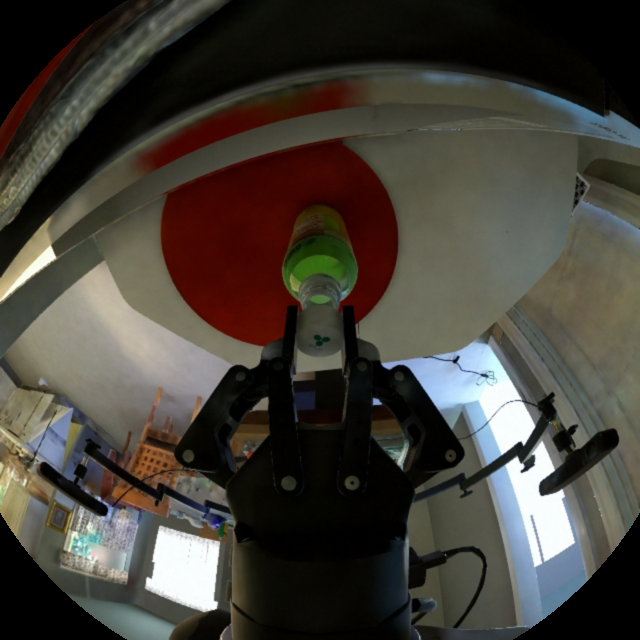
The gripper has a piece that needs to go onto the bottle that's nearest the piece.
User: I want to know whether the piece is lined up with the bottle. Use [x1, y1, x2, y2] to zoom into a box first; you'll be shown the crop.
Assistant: [260, 250, 360, 350]
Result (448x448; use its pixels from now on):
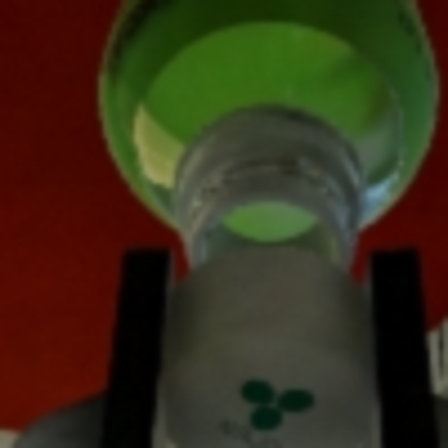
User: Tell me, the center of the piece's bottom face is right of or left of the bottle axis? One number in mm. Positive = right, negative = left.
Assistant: -0.4
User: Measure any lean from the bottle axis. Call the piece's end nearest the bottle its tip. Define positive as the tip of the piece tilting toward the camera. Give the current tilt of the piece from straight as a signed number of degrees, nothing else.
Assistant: 6
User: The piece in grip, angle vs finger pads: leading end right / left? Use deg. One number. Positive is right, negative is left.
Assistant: 0
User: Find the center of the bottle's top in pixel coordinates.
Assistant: (270, 261)
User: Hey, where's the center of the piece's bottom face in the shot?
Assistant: (267, 324)
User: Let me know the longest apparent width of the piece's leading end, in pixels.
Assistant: 212
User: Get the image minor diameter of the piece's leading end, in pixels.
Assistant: 155
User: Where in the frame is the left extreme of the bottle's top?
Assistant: (187, 261)
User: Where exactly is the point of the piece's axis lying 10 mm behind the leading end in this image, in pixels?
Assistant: (268, 374)
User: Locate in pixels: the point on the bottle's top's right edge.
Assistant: (352, 260)
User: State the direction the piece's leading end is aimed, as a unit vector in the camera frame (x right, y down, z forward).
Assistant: [-0.01, -0.67, 0.74]
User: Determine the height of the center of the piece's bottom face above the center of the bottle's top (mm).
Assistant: 16.4
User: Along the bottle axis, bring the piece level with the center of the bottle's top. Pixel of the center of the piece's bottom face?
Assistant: (267, 259)
